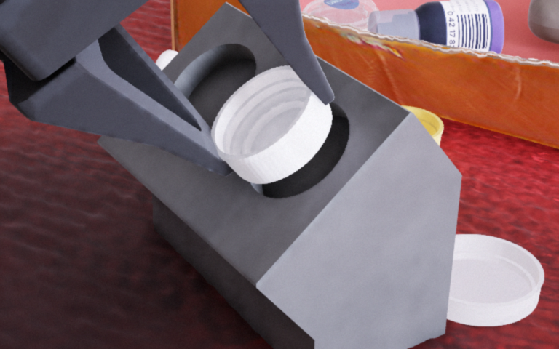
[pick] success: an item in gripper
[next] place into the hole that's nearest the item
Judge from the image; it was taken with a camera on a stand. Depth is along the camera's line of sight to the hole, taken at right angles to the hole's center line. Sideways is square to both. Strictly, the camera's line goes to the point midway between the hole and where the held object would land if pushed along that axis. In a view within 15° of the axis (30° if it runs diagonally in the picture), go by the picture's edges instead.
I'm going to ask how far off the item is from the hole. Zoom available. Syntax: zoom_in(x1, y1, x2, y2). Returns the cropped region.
zoom_in(180, 50, 370, 240)
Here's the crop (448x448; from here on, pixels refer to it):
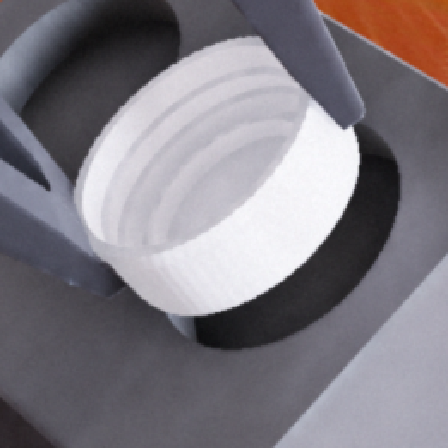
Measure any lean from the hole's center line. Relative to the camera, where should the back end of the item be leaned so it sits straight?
Toward the camera
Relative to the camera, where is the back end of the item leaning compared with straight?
Away from the camera
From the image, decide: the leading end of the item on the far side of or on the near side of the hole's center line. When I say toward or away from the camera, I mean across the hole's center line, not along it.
far side
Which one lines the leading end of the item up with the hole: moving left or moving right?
right
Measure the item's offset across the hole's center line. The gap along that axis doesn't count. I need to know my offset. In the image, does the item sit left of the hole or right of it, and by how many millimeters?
Left of it, 1 mm
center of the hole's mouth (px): (277, 230)
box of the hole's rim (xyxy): [159, 116, 399, 348]
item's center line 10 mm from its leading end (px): (205, 163)
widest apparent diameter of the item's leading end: 268 px
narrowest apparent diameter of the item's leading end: 151 px
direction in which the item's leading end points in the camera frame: [0.55, 0.61, 0.58]
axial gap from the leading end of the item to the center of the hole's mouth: 3 mm
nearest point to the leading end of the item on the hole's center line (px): (265, 218)
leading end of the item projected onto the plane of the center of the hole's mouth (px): (262, 227)
